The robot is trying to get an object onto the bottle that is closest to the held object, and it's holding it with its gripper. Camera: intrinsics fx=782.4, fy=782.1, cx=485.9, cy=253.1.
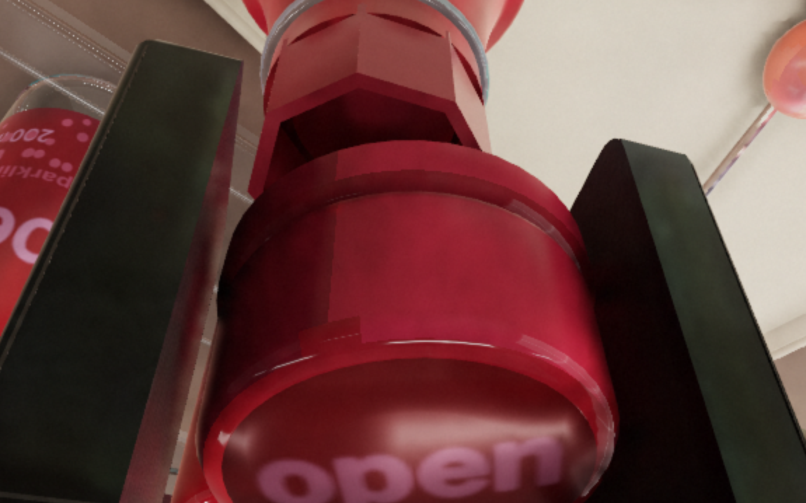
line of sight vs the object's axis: 45°
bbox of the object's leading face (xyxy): [225, 139, 586, 396]
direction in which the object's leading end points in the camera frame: [-0.09, -0.68, 0.73]
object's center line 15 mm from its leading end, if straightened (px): (412, 442)

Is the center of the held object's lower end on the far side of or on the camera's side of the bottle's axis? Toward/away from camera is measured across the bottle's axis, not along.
camera's side
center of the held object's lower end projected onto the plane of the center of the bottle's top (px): (408, 171)
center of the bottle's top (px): (372, 183)

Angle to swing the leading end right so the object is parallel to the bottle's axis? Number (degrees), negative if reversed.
0
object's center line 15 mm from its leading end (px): (413, 445)
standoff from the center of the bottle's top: 16 mm

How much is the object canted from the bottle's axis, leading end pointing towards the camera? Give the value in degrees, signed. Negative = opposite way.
1

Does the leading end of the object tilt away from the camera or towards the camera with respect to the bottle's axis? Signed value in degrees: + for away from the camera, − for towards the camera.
-1
